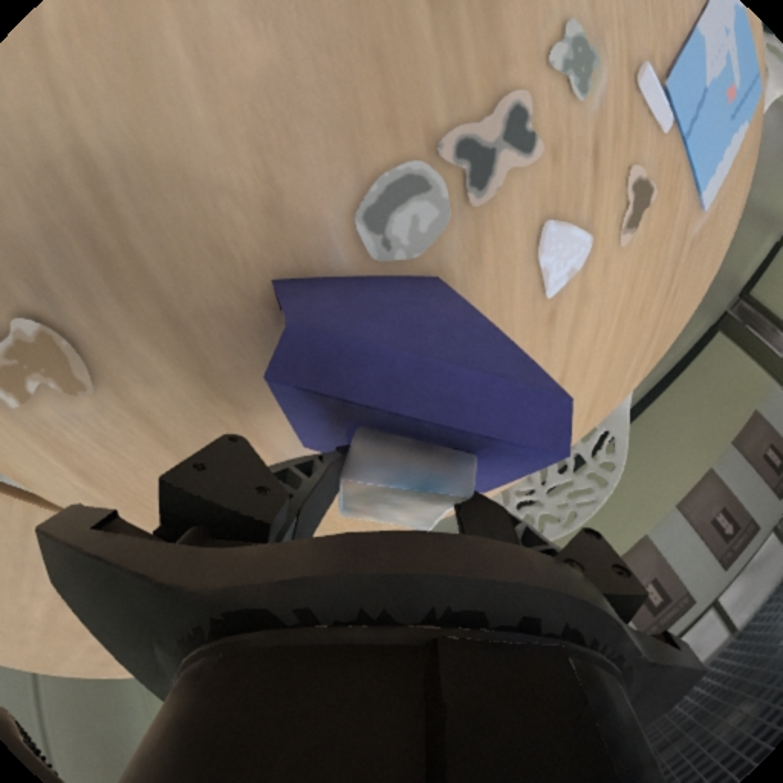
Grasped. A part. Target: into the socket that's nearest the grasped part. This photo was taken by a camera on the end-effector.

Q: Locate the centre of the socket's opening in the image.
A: (400,454)
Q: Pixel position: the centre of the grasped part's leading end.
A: (404,469)
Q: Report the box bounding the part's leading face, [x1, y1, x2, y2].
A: [349, 421, 478, 502]
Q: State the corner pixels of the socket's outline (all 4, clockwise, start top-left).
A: (343,418), (472,452), (439,478), (348,454)
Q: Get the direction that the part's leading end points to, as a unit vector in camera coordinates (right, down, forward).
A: [0.22, -0.77, 0.60]
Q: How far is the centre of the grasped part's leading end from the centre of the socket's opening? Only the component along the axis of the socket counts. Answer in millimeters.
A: 7.2 mm
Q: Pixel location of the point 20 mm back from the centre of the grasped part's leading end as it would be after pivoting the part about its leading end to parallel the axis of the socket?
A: (394,510)
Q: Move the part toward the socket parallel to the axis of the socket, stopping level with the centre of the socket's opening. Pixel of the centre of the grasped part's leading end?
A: (408,455)
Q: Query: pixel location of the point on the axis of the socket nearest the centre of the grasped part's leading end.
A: (396,468)
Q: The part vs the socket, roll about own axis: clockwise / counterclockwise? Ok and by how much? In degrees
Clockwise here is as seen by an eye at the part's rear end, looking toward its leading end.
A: Clockwise, 1°
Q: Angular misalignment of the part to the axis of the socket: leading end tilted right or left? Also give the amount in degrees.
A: Left, 1°
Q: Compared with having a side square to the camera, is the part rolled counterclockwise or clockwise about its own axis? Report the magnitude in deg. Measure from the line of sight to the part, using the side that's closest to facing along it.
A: Clockwise, 5°
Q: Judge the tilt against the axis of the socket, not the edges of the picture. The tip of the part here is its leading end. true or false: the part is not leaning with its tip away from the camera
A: false
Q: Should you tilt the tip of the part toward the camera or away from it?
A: toward
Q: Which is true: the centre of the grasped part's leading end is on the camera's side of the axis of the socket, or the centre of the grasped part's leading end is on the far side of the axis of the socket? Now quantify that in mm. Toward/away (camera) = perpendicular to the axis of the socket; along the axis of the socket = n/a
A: Hard to tell from this view: probably between 12.0 mm to the camera's side and 1.0 mm to the far side. A closer look or another angle would help.
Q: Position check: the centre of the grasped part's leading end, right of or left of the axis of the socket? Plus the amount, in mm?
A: Right, 3.9 mm
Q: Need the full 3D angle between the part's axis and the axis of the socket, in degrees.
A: 14°
